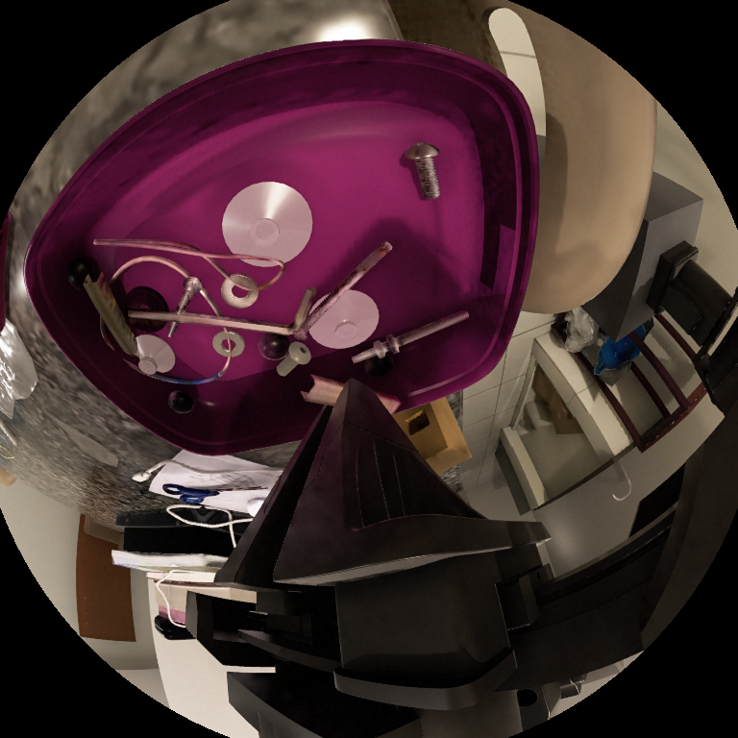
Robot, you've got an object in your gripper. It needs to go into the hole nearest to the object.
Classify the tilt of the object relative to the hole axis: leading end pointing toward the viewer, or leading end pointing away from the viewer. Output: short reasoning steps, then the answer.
Leading end at [393, 406]
30 mm back along its center line: [343, 395]
If it were straight, that would be at [345, 382]
The difference has a component of 3.1 px toward the viewer
At about 1.66 px/mm, that's 3.1 / 1.66 = 1.9 mm
Its back end leans asin(1.9 / 30) = 4° that way, so its leading end points away from the viewer
Answer: away
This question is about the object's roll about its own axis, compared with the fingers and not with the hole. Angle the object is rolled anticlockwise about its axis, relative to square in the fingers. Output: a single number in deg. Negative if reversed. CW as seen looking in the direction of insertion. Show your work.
Across its leading end, its midline runs from [388, 413] to [398, 399]
Square in the fingers, that would run from [387, 411] to [399, 401]
So it's rolled about 14° anticlockwise
Answer: 14
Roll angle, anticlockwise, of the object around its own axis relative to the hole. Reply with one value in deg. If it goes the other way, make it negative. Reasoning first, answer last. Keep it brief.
Across its leading end, its midline runs from [388, 413] to [398, 399]
Matched to the hole, that would run from [387, 411] to [399, 401]
So it's rolled about 16° anticlockwise
Answer: 16
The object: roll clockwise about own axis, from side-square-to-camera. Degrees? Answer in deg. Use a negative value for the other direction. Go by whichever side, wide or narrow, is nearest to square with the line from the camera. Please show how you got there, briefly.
Across its leading end, its midline runs from [388, 413] to [398, 399]
Square to the camera, that would run from [391, 415] to [395, 397]
So it's rolled about 33° clockwise
Answer: 33
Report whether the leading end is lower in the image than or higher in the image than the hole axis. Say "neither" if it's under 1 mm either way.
higher
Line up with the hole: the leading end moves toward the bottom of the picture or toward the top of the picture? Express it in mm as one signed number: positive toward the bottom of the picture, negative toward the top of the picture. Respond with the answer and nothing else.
1.8
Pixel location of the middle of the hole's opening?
[417, 422]
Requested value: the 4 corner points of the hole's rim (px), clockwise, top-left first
[404, 420], [424, 408], [430, 424], [410, 436]
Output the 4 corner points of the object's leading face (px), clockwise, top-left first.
[395, 396], [401, 403], [391, 416], [385, 409]
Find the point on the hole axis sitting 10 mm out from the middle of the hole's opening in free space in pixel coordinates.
[406, 417]
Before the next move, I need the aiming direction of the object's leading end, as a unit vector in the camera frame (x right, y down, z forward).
[0.68, 0.23, 0.70]
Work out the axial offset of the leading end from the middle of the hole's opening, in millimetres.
21.8 mm
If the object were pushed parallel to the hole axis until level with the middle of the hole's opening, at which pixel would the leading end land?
[418, 419]
